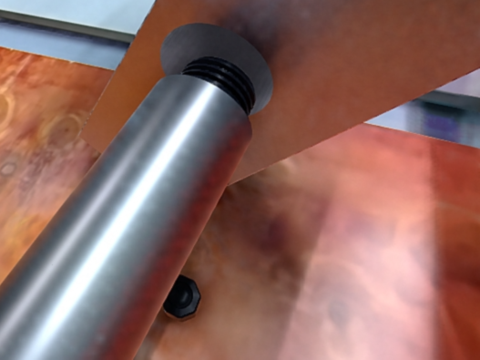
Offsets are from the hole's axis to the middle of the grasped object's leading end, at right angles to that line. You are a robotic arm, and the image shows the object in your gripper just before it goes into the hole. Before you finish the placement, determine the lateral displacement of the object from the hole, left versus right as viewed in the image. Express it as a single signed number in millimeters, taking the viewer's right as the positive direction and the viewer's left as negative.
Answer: +3.1 mm
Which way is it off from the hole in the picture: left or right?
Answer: Right
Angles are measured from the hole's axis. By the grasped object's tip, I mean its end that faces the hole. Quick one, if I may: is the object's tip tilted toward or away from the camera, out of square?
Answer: Toward
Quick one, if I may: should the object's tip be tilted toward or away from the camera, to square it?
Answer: Away
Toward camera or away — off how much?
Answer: 1.3 mm toward the camera.
